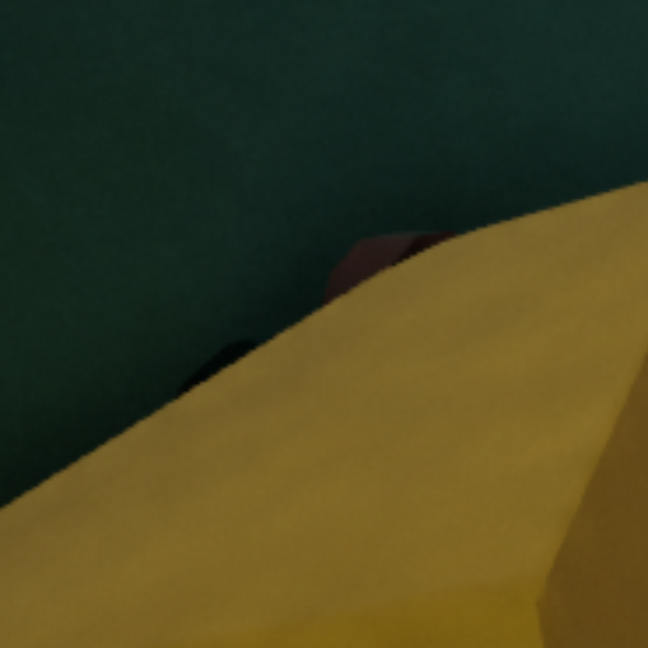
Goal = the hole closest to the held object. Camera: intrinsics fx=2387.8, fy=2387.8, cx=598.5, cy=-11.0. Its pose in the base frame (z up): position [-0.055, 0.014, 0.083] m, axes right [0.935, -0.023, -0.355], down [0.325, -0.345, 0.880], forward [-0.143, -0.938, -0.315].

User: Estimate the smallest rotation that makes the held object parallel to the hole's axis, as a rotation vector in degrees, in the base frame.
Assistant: [7, -9, 5]

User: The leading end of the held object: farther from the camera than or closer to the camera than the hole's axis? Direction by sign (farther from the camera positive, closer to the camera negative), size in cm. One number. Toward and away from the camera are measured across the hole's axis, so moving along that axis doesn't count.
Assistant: 0.04

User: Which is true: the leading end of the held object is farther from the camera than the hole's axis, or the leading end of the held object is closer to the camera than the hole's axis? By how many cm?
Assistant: 0.04 cm farther

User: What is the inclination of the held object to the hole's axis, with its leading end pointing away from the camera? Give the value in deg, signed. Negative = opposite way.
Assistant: -7

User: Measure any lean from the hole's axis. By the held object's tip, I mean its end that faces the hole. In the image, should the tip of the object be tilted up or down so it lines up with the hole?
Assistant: up

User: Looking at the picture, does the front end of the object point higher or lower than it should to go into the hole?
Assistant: lower

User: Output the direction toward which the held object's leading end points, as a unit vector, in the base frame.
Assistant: [-0.80, -0.57, 0.20]

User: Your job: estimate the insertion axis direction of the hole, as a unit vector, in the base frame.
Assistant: [-0.76, -0.65, 0.00]

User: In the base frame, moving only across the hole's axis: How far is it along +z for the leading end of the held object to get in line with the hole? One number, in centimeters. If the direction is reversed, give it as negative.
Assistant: 0.59

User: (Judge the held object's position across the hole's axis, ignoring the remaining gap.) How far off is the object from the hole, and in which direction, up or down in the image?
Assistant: 5.9 mm up

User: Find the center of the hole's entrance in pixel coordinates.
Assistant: (256, 456)

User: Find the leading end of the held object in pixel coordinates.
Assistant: (387, 337)

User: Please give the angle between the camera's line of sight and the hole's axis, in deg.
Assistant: 38

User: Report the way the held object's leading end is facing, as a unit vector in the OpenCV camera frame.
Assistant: [-0.80, 0.11, 0.59]

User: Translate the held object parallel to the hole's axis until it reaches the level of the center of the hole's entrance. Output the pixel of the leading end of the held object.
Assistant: (299, 319)
